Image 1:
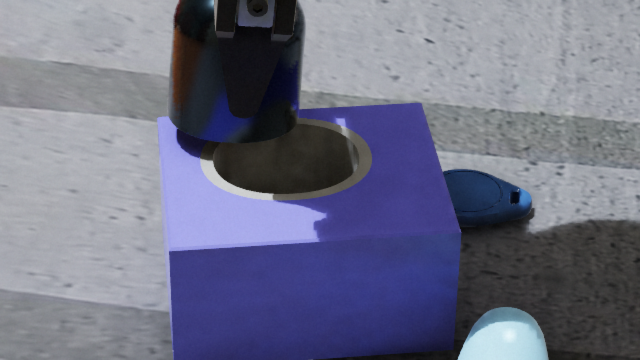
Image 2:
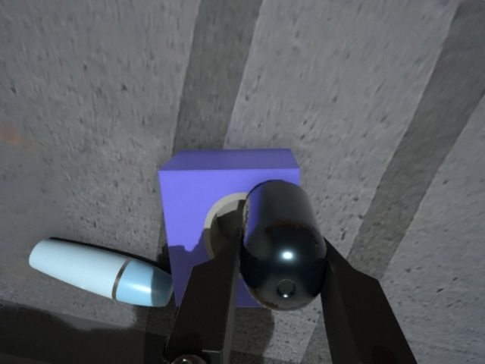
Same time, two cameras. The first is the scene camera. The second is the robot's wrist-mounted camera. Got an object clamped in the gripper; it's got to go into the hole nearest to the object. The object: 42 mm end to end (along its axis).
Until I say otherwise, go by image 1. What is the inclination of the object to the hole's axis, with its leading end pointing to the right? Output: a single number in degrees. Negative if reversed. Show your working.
Leading end at (232, 112)
10 mm back along its center line: (235, 82)
If it were straight, that would be at (232, 82)
The difference has a component of 2.8 px to the right
At about 3.58 px/mm, that's 2.8 / 3.58 = 0.8 mm
Its rear end leans asin(0.8 / 10) = 5° that way, so its leading end points to the left
=> -5
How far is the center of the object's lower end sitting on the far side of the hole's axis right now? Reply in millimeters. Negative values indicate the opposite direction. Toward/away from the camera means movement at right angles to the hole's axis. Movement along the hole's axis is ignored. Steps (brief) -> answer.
Image 1: leading end at (232, 112), hole at (286, 157)
Image 2: leading end at (277, 218), hole at (245, 238)
Let g be the gap along the axis, d the offset away from image 1's camera, and s the offset to the right in image 1
s ≈ -14.8 mm
In image 1 it looks 12.7 mm out along the axis: 0.83 g + 0.56 d + 0.01 s = 12.7
In image 2 it looks 13.8 mm across the axis (right is positive): 1.0 d = 13.8
Solving: g = 6.2 mm, d = 13.8 mm
=> 13.8
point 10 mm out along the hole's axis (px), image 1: (286, 127)
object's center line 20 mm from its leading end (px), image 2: (281, 246)
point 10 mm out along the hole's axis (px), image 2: (244, 249)
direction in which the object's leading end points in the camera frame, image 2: [0.05, -0.41, 0.91]
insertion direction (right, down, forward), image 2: [0.05, -0.33, 0.94]
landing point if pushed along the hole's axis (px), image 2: (277, 212)
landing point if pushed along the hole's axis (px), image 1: (233, 130)
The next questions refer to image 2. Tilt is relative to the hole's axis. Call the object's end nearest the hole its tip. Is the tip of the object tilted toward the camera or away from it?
toward
